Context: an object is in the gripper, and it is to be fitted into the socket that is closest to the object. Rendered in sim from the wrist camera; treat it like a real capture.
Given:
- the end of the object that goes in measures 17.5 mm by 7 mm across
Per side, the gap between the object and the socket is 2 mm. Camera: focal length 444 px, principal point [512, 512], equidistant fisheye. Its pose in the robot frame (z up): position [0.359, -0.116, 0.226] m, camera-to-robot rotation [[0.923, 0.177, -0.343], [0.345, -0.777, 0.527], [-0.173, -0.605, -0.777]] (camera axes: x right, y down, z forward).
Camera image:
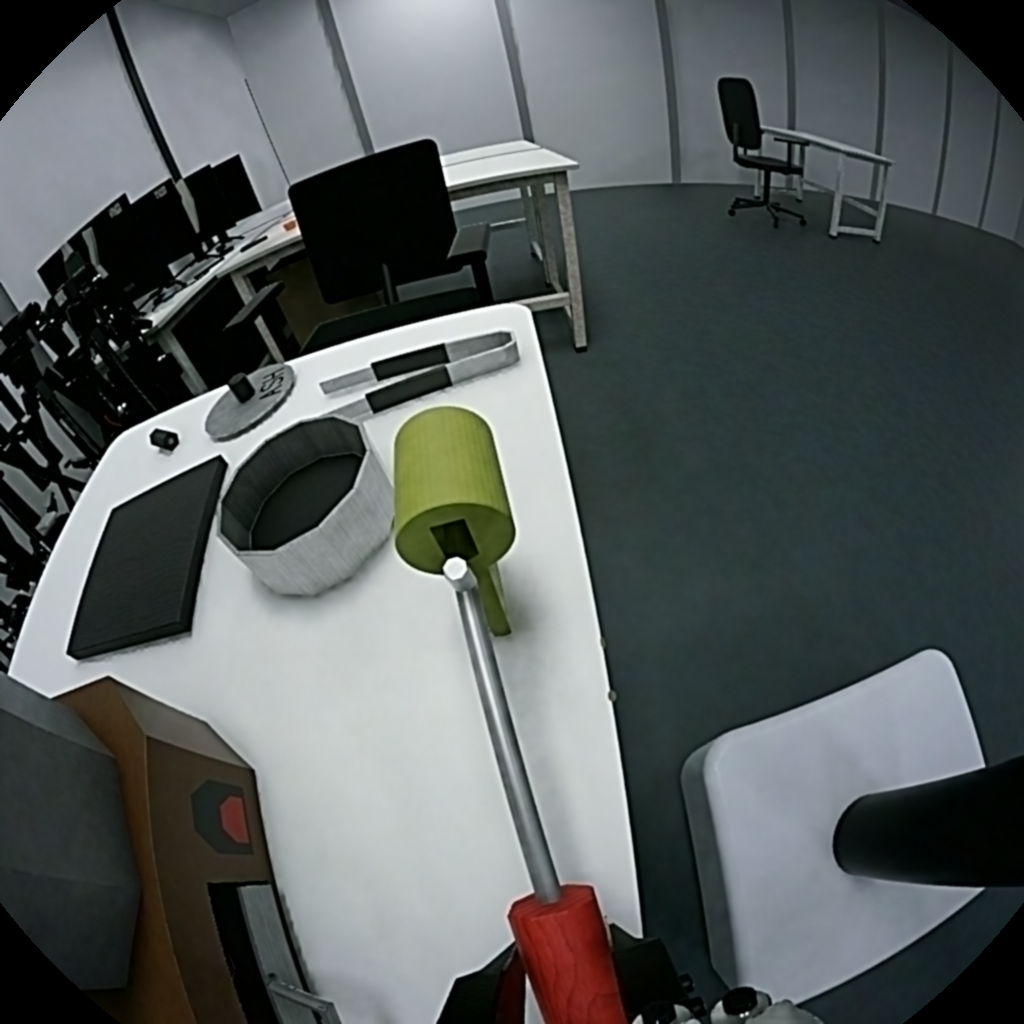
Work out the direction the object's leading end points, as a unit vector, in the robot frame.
[-0.55, 0.82, 0.16]
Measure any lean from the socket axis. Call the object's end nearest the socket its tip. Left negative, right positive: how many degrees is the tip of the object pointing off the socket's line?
-4°
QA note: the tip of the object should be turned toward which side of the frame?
Right
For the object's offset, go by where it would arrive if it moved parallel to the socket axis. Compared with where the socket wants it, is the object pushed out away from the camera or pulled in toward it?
Pushed out
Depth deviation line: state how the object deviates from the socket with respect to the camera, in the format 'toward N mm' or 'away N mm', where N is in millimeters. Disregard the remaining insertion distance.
away 2.9 mm
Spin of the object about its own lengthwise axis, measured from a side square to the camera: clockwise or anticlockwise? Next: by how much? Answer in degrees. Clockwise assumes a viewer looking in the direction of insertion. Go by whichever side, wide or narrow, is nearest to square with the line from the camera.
anticlockwise, 8°
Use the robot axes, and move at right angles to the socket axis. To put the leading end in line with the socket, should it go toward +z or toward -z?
+z
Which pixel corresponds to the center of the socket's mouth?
[456, 543]
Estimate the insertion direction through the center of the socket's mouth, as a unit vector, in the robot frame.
[-0.52, 0.85, 0.00]
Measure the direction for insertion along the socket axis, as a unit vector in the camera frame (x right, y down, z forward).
[-0.18, -0.76, 0.63]
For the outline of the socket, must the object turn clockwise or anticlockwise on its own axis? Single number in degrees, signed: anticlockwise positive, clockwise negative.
+1
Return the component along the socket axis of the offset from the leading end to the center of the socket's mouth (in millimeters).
7.8 mm
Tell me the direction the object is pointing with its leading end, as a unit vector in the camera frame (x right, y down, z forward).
[-0.25, -0.83, 0.50]
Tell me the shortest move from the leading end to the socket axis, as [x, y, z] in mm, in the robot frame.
[0.6, 0.4, 2.8]
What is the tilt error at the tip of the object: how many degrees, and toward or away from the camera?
9° toward the camera
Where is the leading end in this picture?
[459, 568]
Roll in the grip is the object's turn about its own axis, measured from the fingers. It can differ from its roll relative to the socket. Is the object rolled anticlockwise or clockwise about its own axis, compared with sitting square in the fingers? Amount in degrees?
anticlockwise, 1°
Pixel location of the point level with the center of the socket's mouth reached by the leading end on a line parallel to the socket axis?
[456, 548]
